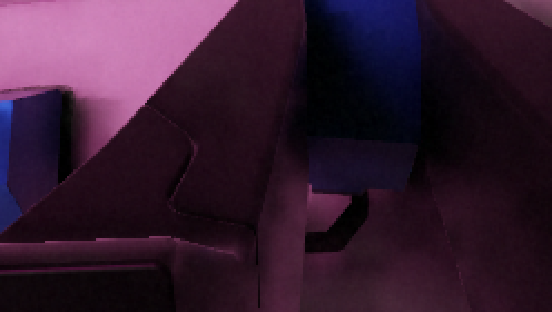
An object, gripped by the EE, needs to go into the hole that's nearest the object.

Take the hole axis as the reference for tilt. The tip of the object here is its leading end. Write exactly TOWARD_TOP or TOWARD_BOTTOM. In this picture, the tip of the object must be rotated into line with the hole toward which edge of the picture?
TOWARD_TOP
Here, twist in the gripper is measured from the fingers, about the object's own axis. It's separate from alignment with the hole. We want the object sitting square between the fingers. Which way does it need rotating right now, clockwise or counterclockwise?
It needs rotating counterclockwise, by 7°.
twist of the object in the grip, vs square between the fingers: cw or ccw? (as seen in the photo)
cw
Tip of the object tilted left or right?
Left
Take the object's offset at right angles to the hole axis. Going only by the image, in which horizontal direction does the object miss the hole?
Rightward
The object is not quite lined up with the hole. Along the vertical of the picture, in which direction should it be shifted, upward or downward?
Downward
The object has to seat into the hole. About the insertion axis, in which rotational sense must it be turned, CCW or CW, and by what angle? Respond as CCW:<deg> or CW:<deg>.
CCW:6
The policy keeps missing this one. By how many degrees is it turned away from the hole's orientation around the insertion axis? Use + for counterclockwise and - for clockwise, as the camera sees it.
-6°
